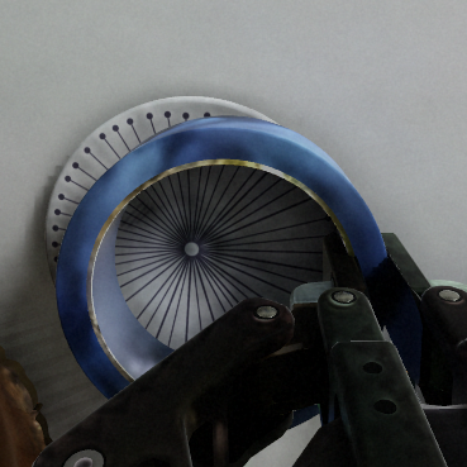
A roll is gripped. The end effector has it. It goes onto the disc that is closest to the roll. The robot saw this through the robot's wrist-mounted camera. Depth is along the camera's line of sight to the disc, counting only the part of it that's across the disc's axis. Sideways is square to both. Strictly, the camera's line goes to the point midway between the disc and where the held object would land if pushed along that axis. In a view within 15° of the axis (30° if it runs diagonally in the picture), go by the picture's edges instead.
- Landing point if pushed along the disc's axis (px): (229, 253)
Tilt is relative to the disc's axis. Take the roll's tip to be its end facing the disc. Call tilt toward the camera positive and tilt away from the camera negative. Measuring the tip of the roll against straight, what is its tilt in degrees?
-1.8°
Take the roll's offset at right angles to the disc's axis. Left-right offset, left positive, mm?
-12.3 mm
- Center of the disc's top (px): (190, 249)
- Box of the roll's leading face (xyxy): [83, 115, 370, 389]
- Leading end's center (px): (227, 258)
